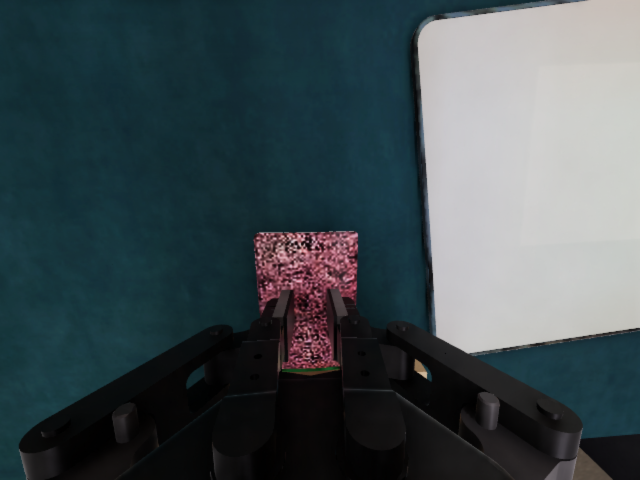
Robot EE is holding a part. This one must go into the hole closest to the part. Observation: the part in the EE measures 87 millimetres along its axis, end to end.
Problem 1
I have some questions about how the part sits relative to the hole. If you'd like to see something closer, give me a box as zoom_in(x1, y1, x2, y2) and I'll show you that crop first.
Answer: zoom_in(230, 150, 480, 400)
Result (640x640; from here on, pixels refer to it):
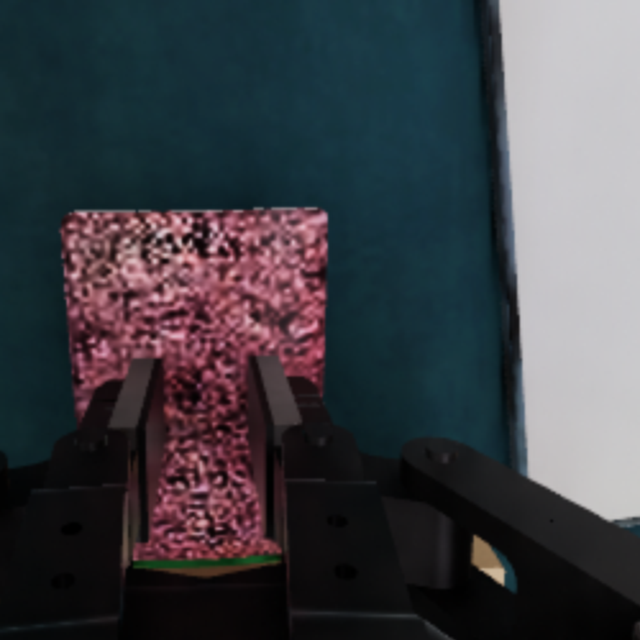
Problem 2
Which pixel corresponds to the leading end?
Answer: [203, 556]
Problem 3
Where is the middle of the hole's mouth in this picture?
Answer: [200, 560]
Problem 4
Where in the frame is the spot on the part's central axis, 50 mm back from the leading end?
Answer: [198, 371]
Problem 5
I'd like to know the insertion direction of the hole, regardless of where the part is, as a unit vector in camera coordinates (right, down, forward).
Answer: [0.01, 0.98, 0.20]
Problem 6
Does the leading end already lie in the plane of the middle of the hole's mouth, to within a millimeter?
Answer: Yes
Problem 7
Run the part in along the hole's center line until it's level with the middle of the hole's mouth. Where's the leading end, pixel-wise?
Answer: [203, 558]
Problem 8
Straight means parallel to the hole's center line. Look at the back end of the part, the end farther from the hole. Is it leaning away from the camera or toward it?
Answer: Toward it
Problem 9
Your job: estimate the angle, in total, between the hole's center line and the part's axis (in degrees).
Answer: 4°
